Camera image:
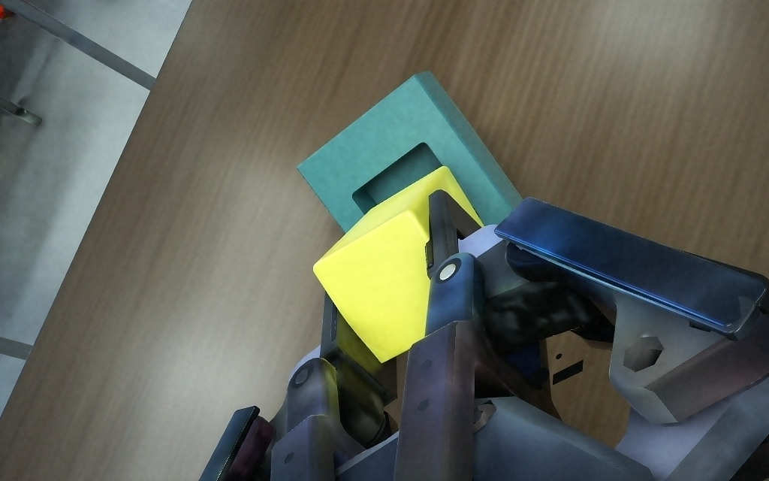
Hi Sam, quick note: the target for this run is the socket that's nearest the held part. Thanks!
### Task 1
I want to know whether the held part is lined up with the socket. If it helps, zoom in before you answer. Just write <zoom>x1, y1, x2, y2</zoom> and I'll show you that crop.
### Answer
<zoom>290, 90, 560, 360</zoom>
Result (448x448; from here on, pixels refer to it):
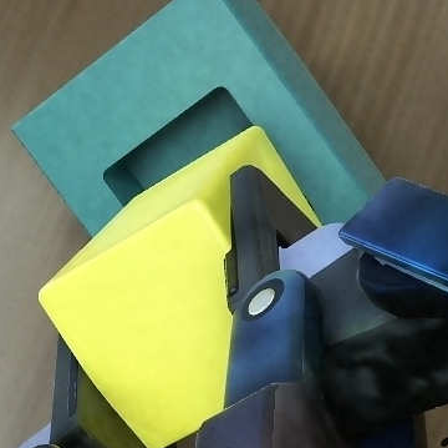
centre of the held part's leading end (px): [234, 228]
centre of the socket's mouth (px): [207, 194]
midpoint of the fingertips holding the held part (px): [195, 275]
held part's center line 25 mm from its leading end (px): [210, 266]
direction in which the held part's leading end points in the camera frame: [0.22, -0.27, 0.94]
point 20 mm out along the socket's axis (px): [186, 218]
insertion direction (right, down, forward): [0.23, -0.26, 0.94]
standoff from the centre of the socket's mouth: 8.0 mm
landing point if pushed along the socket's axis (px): [241, 218]
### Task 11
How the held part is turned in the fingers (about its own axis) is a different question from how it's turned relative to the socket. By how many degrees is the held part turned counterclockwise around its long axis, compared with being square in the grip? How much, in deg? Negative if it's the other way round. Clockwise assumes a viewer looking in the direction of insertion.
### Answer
-6.2
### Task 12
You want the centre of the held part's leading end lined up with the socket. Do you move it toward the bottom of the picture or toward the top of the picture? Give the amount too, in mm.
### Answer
4.4 mm up
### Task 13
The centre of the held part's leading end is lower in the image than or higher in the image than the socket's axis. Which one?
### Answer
lower
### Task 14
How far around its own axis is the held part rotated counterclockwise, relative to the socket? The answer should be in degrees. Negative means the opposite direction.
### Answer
-4.6
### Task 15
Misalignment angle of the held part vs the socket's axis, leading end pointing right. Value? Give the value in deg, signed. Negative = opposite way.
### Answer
-0.3
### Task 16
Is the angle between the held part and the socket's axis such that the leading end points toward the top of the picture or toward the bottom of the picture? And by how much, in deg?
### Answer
1.0 degrees up
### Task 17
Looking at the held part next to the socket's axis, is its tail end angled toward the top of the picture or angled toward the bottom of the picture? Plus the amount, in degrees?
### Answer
1.0 degrees down
